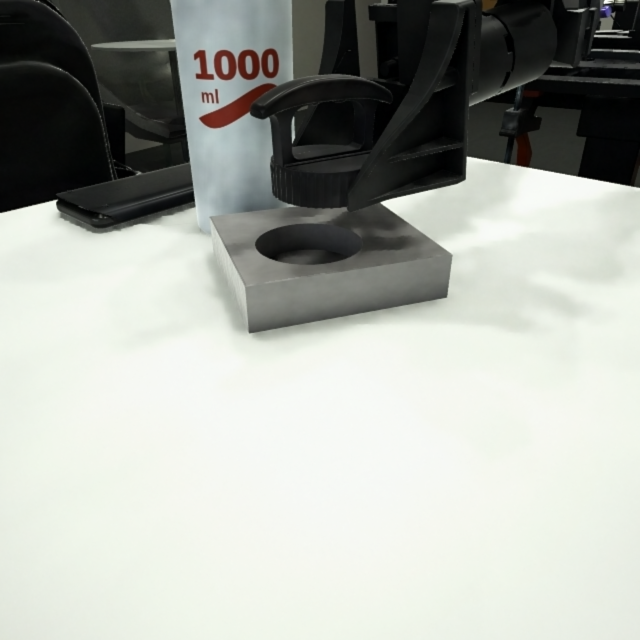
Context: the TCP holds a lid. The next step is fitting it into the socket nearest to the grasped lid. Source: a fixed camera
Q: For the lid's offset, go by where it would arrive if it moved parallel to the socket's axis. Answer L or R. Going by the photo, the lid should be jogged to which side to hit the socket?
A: L
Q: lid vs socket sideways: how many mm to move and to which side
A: 11 mm, left
